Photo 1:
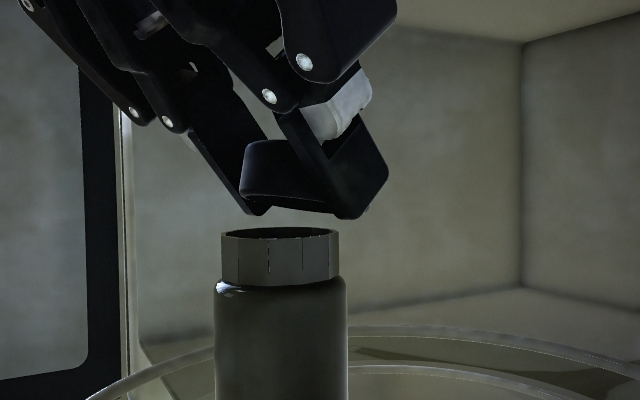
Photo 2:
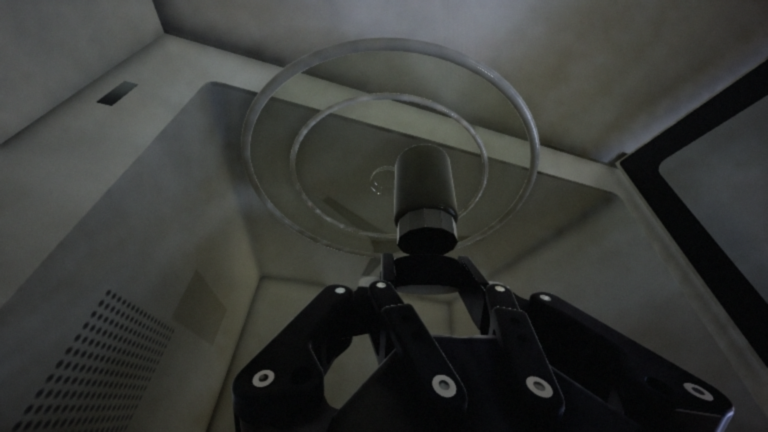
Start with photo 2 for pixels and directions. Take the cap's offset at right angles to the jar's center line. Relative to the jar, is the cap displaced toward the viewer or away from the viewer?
Away from the viewer
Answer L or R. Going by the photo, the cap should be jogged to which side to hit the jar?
R
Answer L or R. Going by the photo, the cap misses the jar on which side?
L
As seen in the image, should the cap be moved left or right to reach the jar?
Right
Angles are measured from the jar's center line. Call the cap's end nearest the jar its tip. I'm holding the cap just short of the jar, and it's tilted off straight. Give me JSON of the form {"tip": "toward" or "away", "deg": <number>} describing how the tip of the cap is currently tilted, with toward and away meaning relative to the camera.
{"tip": "toward", "deg": 12.4}
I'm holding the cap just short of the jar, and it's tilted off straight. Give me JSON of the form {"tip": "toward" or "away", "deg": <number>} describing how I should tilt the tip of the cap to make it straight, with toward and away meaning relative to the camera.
{"tip": "away", "deg": 12.4}
